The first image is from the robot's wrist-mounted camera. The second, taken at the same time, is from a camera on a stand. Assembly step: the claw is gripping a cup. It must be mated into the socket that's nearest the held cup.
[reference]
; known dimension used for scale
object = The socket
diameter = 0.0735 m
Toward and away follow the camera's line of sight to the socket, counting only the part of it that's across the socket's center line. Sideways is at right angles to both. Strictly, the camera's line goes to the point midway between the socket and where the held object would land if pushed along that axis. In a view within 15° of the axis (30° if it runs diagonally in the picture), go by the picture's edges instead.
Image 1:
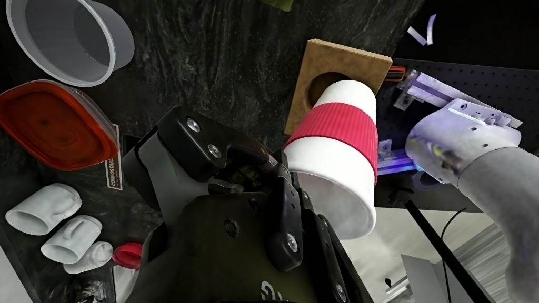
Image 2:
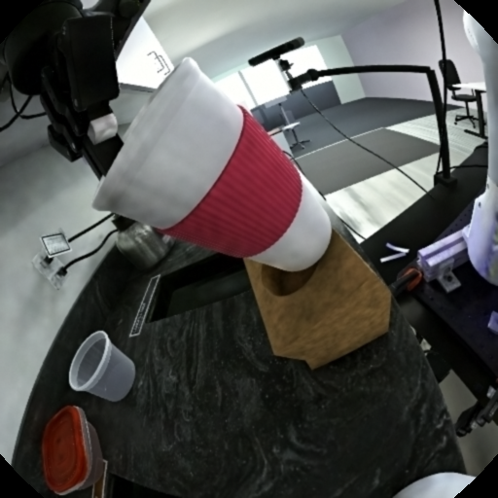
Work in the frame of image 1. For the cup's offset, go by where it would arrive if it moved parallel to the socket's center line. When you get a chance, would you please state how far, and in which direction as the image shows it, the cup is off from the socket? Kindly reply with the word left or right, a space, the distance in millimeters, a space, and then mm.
right 21.9 mm
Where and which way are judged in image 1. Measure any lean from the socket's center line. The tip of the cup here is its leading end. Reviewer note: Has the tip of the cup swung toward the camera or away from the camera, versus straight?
The tip has swung 13.2° toward the camera.
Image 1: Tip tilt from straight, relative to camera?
13.2° toward the camera.
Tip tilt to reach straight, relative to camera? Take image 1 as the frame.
13.2° away from the camera.
